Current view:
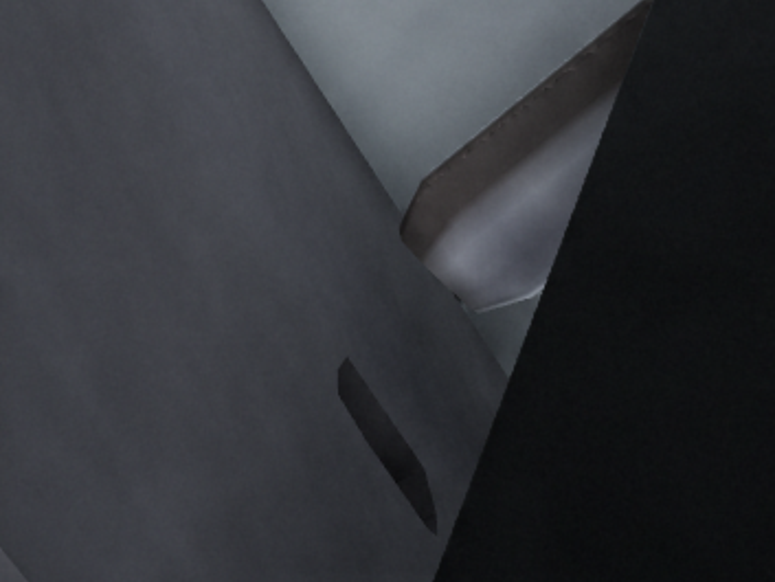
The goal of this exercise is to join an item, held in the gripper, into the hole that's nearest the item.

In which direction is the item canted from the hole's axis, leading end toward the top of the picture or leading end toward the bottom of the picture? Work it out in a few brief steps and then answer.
Leading end at (436, 262)
10 mm back along its center line: (616, 118)
If it were straight, that would be at (643, 160)
The difference has a component of 49.6 px toward the top of the picture
At about 22.6 px/mm, that's 49.6 / 22.6 = 2.2 mm
Its tail end leans asin(2.2 / 10) = 13° that way, so its leading end points toward the bottom of the picture
Final answer: down

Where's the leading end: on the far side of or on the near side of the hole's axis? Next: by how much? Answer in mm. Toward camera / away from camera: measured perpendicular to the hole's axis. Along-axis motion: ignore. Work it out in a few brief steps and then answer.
Leading end at (436, 262), hole at (387, 442)
Gap along the axis ≈ 6.2 mm
Pushed straight in, it lands at (306, 327)
Its miss has a component of 25.6 px to the near side
Scale that way ≈ 6.27 px/mm
Offset = 25.6 / 6.27 = 4.1 mm
Final answer: 4.1 mm to the near side

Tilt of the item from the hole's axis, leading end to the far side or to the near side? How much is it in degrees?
2 degrees to the far side

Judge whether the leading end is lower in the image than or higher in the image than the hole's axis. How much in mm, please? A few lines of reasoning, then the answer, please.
Leading end at (436, 262), hole at (387, 442)
Gap along the axis ≈ 6.2 mm
Pushed straight in, it lands at (306, 327)
Its miss has a component of 139.2 px toward the top of the picture
Scale that way ≈ 22.59 px/mm
Offset = 139.2 / 22.59 = 6.2 mm
Final answer: 6.2 mm higher

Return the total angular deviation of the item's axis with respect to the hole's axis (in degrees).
13
